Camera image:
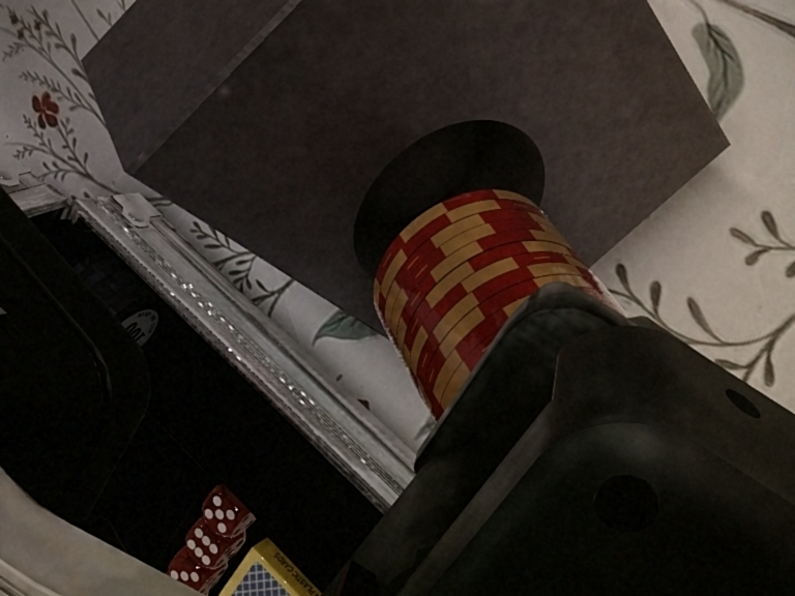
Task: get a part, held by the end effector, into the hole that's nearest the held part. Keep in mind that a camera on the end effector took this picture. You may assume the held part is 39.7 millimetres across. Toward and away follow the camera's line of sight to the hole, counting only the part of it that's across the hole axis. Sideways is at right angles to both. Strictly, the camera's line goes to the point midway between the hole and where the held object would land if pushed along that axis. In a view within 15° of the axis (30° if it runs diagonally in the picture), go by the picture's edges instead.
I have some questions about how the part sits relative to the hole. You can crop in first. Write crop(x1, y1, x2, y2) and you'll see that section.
crop(220, 30, 590, 400)
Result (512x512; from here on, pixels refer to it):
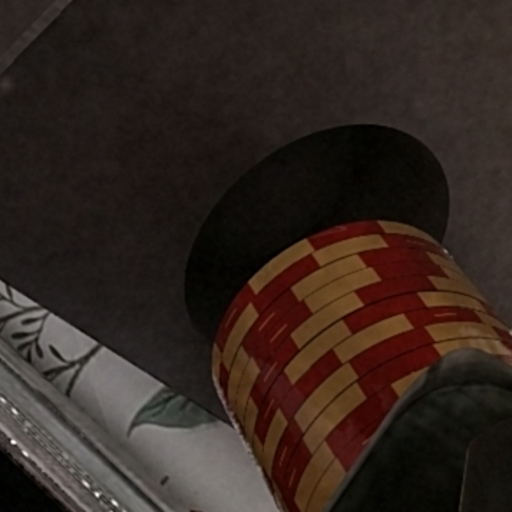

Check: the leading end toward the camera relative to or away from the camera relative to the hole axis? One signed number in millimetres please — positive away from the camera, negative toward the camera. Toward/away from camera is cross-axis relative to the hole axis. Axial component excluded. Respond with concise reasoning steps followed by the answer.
Leading end at (337, 333), hole at (320, 253)
Gap along the axis ≈ 13.3 mm
Pushed straight in, it lands at (298, 280)
Its miss has a component of 8.5 px away from the camera
Scale that way ≈ 4.44 px/mm
Offset = 8.5 / 4.44 = 1.9 mm
Answer: 1.9

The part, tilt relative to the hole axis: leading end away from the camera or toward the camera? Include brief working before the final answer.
If it were straight, the part would be seen about 50° from end-on
It's seen about 46° from end-on
Its back end leans 50 - 46 = 4° toward the camera, so its leading end points away from the camera
Answer: Away

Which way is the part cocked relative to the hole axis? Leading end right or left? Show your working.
Leading end at (337, 333)
10 mm back along its center line: (366, 376)
If it were straight, that would be at (369, 377)
The difference has a component of 1.9 px left
At about 7.05 px/mm, that's 1.9 / 7.05 = 0.3 mm
Its back end leans asin(0.3 / 10) = 2° that way, so its leading end points right
Answer: Right

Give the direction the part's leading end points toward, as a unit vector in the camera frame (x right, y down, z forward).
[-0.35, -0.62, 0.70]
